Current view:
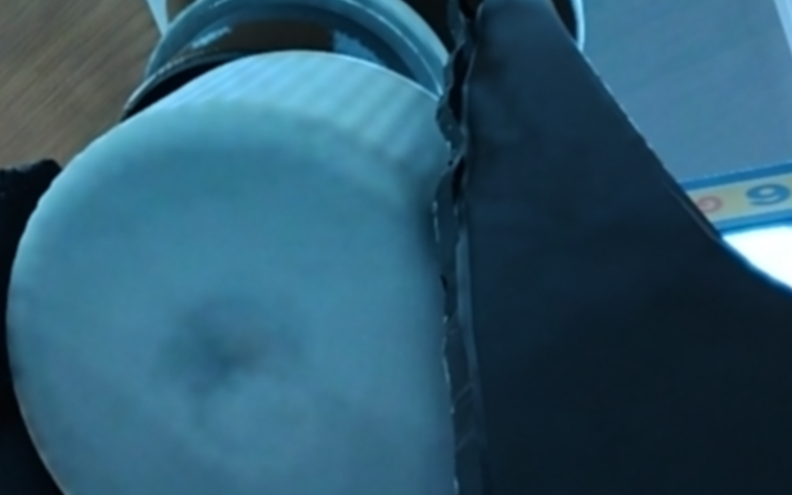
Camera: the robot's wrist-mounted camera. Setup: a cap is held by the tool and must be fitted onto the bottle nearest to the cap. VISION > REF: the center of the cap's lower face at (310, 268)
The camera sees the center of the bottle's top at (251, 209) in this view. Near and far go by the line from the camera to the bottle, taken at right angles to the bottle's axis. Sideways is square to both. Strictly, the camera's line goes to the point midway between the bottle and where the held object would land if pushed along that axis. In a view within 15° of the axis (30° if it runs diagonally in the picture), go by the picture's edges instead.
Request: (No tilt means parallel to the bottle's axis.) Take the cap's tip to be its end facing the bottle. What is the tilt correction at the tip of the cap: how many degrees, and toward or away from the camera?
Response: 6° toward the camera
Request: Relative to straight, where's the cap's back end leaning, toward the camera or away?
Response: It's leaning toward the camera.
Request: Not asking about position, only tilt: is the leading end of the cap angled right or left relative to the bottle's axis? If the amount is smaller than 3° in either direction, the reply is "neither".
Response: Right
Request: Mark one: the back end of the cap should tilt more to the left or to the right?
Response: right
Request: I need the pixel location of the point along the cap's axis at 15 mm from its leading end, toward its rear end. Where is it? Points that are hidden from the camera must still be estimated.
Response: (239, 371)
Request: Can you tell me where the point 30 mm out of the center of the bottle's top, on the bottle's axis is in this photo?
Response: (80, 488)
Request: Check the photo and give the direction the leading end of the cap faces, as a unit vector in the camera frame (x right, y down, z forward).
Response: [0.29, -0.13, 0.95]
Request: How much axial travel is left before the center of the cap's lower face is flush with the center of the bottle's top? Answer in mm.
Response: 7 mm
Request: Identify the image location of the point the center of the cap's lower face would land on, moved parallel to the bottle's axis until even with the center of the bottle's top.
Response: (331, 221)
